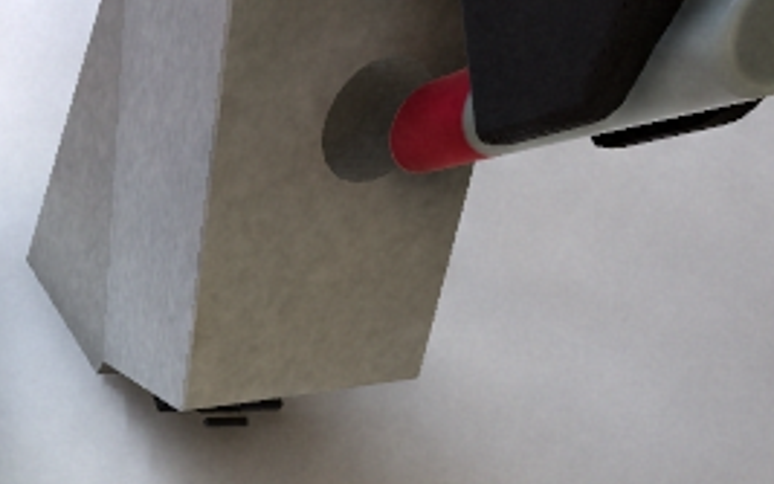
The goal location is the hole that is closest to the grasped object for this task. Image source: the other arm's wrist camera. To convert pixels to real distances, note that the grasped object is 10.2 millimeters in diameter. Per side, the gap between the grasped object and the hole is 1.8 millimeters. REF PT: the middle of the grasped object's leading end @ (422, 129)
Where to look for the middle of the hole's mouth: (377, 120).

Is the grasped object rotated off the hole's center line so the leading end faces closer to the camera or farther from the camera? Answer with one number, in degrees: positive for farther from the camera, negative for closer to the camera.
1
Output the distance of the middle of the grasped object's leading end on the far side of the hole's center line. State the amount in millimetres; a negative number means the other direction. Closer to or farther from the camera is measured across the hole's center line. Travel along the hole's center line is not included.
6.0
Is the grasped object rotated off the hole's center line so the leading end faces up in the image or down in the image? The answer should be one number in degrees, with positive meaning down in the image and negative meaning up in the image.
8
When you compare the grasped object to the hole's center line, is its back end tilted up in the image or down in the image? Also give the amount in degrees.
8° up
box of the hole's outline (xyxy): [321, 54, 434, 182]
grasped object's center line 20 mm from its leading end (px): (548, 92)
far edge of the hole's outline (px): (431, 118)
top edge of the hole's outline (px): (396, 54)
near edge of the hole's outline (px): (324, 123)
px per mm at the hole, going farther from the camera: 7.7
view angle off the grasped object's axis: 33°
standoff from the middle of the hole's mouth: 0.4 mm
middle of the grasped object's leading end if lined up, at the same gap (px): (379, 120)
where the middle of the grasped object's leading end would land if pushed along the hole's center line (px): (420, 129)
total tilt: 8°
